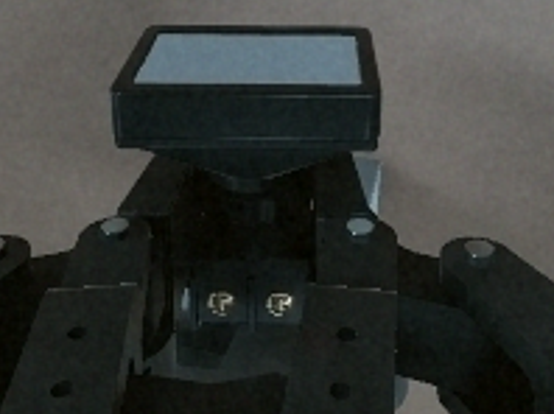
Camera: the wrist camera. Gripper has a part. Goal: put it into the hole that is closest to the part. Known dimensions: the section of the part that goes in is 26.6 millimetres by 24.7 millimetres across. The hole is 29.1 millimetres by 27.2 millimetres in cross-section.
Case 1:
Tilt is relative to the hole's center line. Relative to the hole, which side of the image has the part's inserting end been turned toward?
Right
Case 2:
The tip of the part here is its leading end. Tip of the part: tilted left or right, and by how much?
Right by 6°
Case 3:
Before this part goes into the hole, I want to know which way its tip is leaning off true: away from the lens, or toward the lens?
Away from the lens
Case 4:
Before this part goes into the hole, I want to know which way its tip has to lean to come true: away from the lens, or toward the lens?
Toward the lens
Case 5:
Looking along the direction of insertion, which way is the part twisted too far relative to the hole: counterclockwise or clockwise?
counterclockwise
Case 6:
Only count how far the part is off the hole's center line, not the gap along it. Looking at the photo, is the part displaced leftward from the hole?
No
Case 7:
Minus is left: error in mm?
18.3 mm
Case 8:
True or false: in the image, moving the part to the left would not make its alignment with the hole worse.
True
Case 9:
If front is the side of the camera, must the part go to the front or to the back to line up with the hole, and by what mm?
To the front, 2.5 mm.
